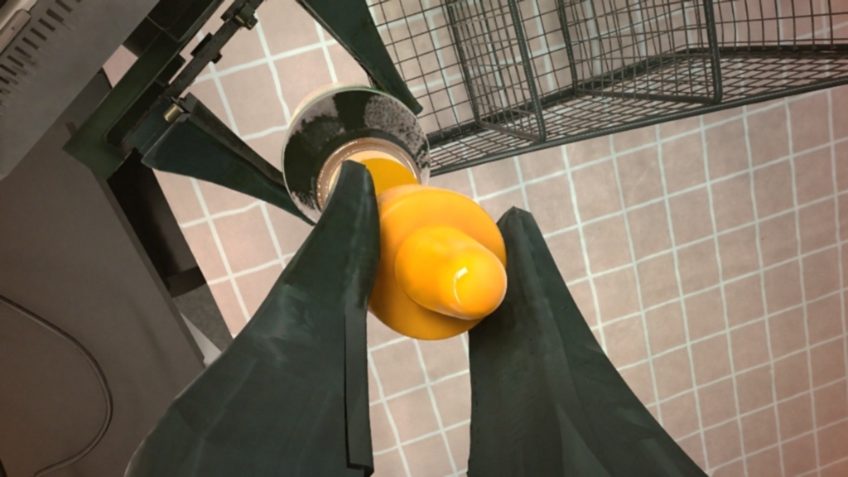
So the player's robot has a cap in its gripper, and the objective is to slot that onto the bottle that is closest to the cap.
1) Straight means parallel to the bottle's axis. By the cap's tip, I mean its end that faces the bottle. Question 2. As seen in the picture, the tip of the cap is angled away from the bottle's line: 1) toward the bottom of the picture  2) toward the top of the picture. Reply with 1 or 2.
1
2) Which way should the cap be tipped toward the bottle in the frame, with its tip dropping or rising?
rising
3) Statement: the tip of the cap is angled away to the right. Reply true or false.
false
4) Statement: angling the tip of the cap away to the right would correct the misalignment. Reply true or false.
true
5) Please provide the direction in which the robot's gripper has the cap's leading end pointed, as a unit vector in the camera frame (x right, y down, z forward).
[-0.23, -0.08, 0.97]
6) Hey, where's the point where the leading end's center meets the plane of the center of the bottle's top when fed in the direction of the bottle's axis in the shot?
[393, 219]
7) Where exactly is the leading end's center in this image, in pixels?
[413, 255]
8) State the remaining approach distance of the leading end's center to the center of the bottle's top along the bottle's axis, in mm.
Hard to tell from nearly end-on: roughly 20 to 38 mm. A side view would help.
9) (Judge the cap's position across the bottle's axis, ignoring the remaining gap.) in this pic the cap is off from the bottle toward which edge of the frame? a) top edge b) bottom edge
b
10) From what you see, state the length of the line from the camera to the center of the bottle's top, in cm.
16.9 cm
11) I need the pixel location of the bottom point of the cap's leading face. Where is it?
[416, 325]
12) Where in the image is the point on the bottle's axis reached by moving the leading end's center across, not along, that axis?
[394, 236]
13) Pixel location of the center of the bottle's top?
[377, 204]
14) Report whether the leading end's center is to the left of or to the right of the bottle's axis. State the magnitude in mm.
Right, 4.3 mm
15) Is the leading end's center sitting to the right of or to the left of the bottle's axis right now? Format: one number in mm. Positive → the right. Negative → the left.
4.3
